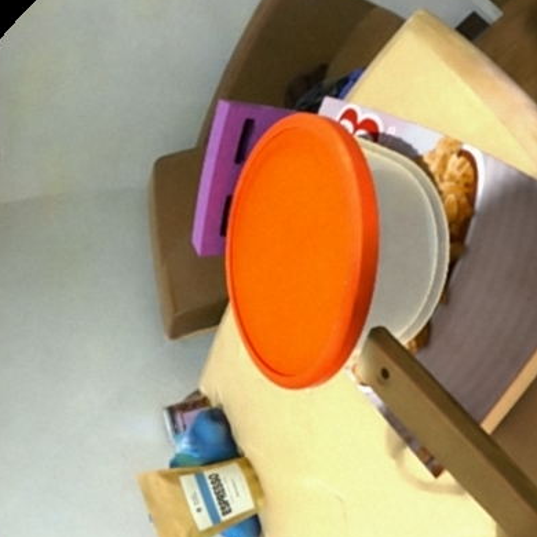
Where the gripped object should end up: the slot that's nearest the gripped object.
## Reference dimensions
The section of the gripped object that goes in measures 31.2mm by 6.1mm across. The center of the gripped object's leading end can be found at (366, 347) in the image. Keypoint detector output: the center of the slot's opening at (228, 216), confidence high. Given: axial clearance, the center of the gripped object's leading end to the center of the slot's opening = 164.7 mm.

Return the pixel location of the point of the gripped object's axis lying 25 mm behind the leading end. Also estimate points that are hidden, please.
(399, 384)
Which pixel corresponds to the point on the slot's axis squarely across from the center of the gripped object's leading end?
(336, 364)
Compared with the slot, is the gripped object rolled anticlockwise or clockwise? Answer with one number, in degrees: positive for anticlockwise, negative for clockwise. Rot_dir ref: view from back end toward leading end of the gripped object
3
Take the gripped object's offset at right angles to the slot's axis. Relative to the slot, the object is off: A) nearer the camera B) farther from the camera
B
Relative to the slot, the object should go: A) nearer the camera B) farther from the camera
A
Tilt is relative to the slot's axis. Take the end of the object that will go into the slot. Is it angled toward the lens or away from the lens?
Toward the lens
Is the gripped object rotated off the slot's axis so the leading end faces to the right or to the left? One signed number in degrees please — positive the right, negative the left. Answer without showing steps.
-1
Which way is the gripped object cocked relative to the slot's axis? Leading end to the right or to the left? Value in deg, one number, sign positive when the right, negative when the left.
-1
